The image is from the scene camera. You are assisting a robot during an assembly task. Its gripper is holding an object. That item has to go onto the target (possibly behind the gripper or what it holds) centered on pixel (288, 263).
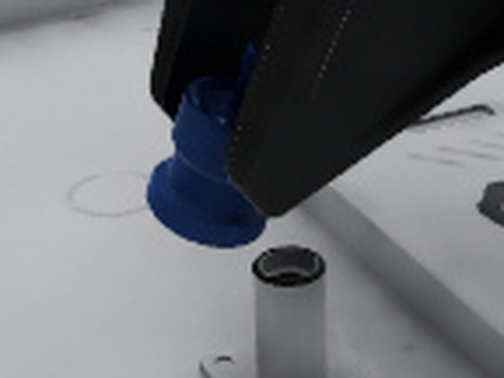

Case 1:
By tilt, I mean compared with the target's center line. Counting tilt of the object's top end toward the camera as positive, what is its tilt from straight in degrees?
6°

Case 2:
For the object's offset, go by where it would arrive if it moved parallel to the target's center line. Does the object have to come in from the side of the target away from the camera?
Yes

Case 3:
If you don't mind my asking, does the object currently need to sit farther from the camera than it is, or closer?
closer

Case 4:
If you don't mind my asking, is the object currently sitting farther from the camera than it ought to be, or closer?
farther

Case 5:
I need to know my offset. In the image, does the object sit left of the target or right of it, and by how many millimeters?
Left of it, 9 mm

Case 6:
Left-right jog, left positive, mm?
-9 mm

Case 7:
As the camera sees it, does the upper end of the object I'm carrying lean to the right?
Yes

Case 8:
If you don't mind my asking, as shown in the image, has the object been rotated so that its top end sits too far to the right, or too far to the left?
Its top end sits 20° too far to the right.

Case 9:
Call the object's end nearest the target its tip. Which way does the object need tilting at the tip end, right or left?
Right
